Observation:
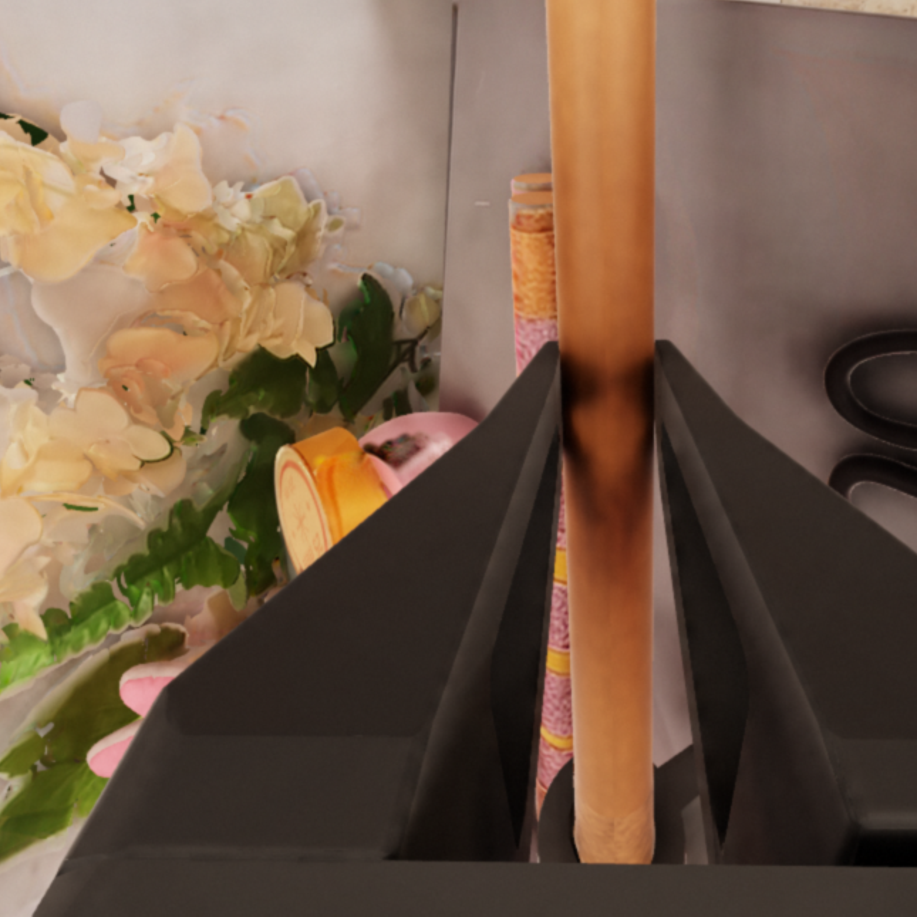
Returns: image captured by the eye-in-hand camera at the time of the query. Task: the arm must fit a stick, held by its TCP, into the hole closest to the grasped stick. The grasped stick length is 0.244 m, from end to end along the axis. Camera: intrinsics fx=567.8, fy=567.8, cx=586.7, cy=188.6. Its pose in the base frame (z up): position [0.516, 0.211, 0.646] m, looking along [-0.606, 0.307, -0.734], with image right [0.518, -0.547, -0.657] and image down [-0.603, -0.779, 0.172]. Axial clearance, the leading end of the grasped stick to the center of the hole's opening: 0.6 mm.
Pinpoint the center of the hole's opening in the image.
(610, 829)
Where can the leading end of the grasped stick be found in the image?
(614, 838)
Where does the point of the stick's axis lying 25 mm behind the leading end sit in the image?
(613, 759)
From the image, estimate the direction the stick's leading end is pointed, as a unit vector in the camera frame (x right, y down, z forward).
[0.02, 0.97, 0.23]
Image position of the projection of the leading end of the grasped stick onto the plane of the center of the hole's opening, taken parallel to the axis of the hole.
(614, 840)
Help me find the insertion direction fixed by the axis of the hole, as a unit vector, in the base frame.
[-0.71, -0.71, 0.00]
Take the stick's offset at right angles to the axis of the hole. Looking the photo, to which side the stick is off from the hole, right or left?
Right
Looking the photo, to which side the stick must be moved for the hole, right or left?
Left
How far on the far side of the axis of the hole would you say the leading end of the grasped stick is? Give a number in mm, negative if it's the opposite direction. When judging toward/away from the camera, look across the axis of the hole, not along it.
-2.1
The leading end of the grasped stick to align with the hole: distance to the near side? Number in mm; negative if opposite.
-2.1
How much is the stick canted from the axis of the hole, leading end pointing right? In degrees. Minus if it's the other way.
0.3
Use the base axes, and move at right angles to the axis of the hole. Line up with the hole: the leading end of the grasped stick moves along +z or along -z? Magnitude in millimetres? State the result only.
1.1 mm -z
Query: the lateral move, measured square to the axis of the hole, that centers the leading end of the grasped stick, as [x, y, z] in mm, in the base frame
[-1.4, 1.4, -1.1]
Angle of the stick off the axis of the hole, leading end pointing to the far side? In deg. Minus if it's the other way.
0.8
